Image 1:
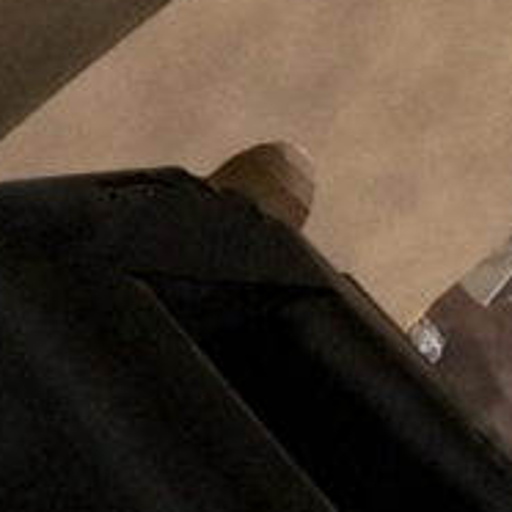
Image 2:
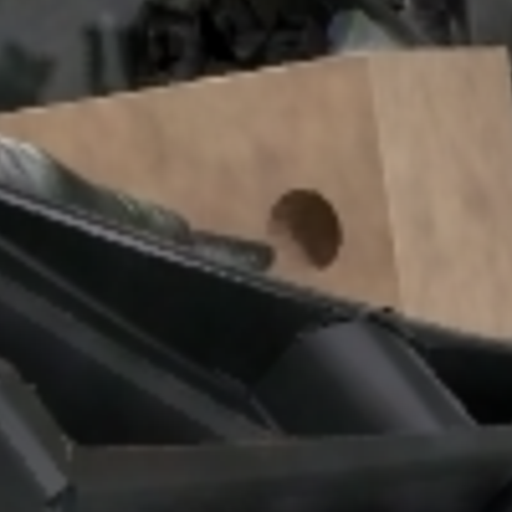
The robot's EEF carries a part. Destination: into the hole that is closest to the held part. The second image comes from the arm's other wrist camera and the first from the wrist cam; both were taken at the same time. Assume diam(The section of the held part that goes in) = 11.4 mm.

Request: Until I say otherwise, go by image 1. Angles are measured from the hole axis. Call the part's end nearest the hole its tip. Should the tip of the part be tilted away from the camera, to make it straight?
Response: Yes
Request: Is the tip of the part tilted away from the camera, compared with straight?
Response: No
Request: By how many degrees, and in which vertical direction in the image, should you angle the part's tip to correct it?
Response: 4° down
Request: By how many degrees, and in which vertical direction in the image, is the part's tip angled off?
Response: 4° up
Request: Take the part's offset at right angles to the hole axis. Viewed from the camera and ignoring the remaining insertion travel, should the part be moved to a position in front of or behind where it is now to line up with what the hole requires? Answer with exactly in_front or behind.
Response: behind
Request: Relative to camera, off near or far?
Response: Near
